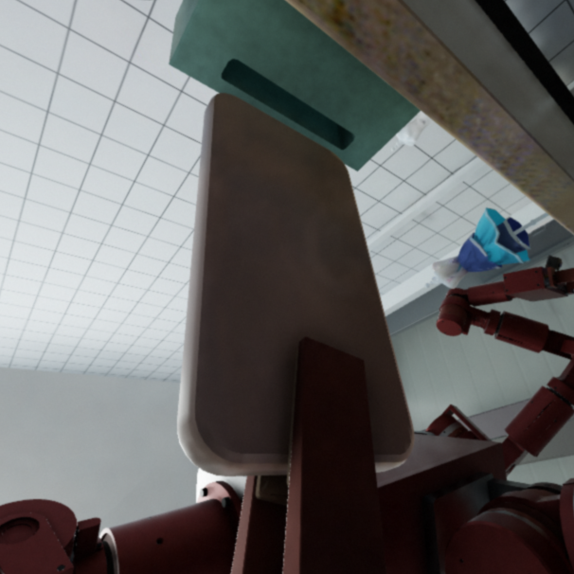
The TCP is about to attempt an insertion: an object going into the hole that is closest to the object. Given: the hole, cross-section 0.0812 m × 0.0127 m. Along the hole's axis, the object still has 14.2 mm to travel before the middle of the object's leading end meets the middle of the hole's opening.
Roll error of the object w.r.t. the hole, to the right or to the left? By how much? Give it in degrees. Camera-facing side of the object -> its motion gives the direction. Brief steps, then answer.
Across its leading end, its midline runs from [223, 99] to [330, 159]
Matched to the hole, that would run from [224, 98] to [329, 160]
So it's rolled about 1° to the left
Answer: 1° left
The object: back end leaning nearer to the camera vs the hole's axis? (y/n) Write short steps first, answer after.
If it were straight, the object would be seen about 38° from end-on
It's seen about 34° from end-on
Its back end leans 38 - 34 = 4° nearer to the camera, so its leading end points further from the camera
Answer: Yes
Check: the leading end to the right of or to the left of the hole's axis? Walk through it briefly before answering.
Leading end at [281, 132], hole at [295, 109]
Gap along the axis ≈ 14.2 mm
Pushed straight in, it lands at [280, 115]
Its miss has a component of 15.7 px to the left
Scale that way ≈ 1.84 px/mm
Offset = 15.7 / 1.84 = 8.5 mm
Answer: Left
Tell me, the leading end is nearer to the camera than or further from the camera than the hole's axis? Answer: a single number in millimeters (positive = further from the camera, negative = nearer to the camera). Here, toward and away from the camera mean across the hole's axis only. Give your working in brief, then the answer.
Leading end at [281, 132], hole at [295, 109]
Gap along the axis ≈ 14.2 mm
Pushed straight in, it lands at [280, 115]
Its miss has a component of 4.0 px further from the camera
Scale that way ≈ 1.64 px/mm
Offset = 4.0 / 1.64 = 2.4 mm
Answer: 2.4
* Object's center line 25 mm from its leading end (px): [285, 162]
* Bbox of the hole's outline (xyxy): [219, 55, 357, 151]
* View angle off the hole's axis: 35°
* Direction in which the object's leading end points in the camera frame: [-0.15, -0.81, 0.57]
